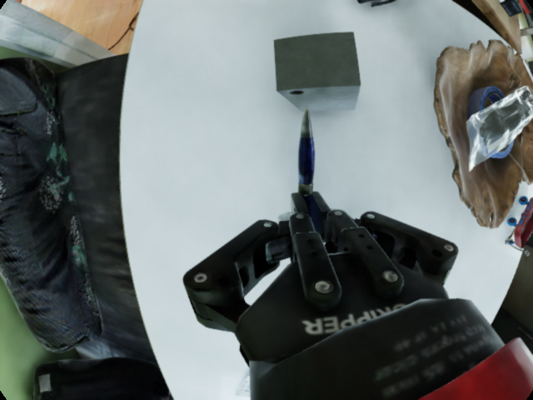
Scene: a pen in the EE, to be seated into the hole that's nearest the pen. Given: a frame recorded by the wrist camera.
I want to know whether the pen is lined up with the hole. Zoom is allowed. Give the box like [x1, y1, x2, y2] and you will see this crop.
[260, 80, 360, 180]
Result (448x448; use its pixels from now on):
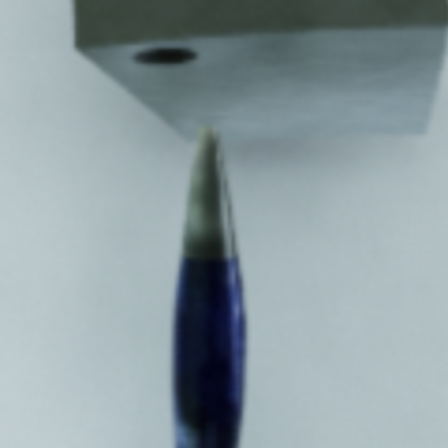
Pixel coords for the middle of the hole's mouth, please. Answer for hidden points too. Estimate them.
(164, 56)
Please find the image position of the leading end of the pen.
(207, 126)
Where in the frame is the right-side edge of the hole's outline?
(197, 55)
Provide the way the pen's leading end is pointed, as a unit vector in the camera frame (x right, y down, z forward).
[-0.05, -0.90, -0.43]
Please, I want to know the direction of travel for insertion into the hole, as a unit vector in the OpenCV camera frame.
[-0.04, -0.98, -0.21]
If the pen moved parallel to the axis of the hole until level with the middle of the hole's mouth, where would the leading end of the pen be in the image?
(203, 58)
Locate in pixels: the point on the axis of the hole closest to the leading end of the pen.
(168, 125)
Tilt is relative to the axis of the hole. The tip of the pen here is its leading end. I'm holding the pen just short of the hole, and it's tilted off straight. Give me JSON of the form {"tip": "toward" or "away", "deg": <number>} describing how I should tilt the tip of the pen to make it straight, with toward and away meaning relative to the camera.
{"tip": "away", "deg": 13}
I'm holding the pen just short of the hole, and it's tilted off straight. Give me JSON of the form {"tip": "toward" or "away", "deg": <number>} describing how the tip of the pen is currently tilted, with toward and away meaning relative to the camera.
{"tip": "toward", "deg": 13}
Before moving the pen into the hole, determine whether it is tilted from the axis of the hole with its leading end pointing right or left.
Right
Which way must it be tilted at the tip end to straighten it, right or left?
left
